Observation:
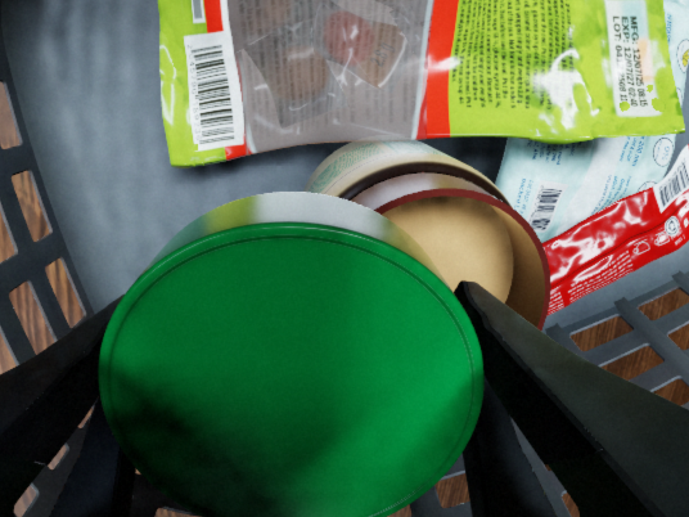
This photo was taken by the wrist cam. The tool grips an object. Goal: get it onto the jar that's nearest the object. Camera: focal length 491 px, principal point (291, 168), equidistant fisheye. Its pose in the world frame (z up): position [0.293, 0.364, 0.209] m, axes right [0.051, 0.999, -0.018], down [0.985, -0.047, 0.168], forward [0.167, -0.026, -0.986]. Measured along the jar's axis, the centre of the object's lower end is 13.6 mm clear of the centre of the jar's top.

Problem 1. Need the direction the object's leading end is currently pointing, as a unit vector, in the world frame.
[0.03, 0.01, -1.00]

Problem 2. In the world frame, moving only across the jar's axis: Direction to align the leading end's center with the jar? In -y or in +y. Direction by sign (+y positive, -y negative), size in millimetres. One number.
+32.7

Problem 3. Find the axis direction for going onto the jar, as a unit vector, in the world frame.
[0.00, 0.00, -1.00]

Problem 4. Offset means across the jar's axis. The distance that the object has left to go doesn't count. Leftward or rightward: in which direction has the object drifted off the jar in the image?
Leftward

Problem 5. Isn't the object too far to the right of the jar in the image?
No

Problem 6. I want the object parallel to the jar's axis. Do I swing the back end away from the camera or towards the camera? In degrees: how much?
2 deg away

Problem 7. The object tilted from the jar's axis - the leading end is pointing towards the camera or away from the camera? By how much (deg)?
2 deg away

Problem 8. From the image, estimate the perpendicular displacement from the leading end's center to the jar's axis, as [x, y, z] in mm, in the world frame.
[0.3, 32.7, 0.0]
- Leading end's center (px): (292, 353)
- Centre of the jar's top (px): (436, 314)
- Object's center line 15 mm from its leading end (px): (290, 394)
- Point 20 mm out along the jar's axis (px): (461, 358)
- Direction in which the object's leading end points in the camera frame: [0.03, -0.14, 0.99]
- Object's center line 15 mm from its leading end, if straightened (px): (291, 396)
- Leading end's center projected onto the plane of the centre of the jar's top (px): (293, 322)
